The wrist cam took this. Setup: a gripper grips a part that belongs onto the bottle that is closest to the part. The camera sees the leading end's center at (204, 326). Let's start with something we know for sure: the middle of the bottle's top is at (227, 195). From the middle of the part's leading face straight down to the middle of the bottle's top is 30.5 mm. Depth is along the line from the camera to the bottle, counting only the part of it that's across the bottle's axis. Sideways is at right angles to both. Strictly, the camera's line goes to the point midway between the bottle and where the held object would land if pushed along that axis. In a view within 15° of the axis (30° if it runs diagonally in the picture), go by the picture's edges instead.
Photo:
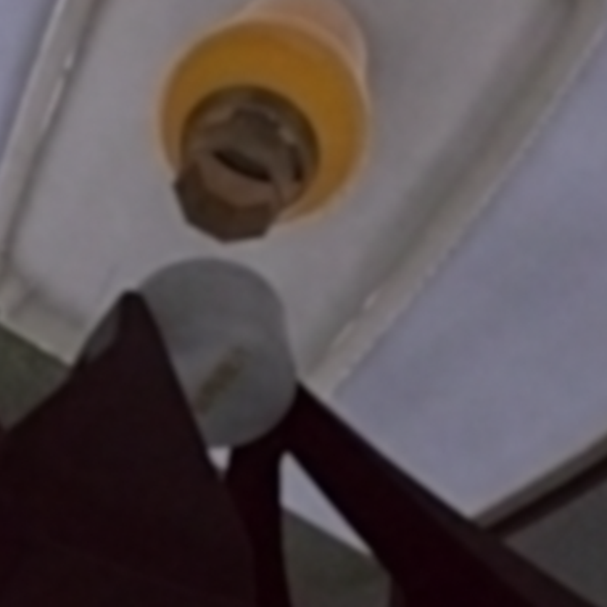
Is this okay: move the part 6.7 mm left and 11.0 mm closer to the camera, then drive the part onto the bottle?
No. Swing the part's back end 14.5° left and 7.9° farther from the camera, pivoting on its leading end. Then make that move, and slide it straight on.

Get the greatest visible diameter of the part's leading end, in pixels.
164

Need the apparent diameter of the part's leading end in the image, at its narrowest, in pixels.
130

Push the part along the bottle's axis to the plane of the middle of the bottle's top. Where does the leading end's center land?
(237, 245)

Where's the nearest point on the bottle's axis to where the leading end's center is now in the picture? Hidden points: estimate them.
(190, 269)
